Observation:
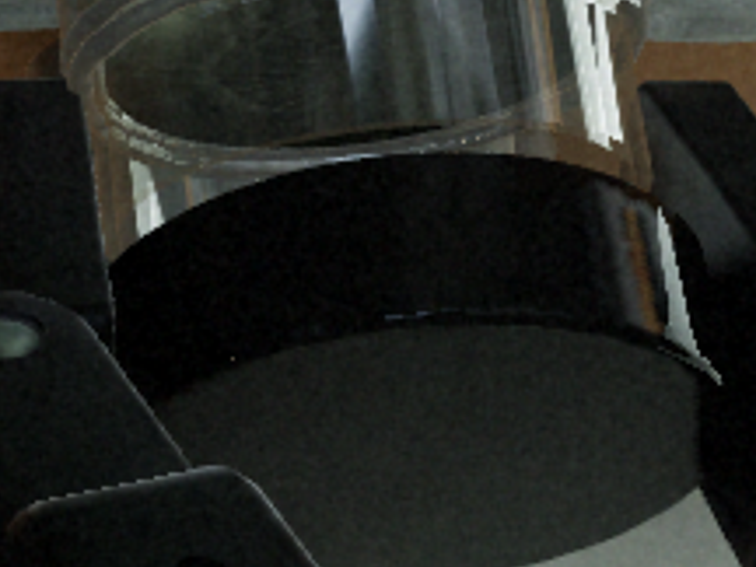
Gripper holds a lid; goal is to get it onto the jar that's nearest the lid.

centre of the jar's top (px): [373, 220]
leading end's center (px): [387, 316]
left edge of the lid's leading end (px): [82, 354]
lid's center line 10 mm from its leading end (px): [405, 442]
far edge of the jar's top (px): [382, 294]
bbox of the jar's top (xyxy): [98, 120, 654, 300]
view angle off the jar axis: 72 degrees
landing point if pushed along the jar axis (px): [375, 223]

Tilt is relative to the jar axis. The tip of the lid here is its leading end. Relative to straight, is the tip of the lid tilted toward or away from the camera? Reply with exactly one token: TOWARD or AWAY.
AWAY

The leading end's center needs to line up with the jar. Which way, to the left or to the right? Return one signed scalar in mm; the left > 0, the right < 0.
0
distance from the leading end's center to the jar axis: 1 mm
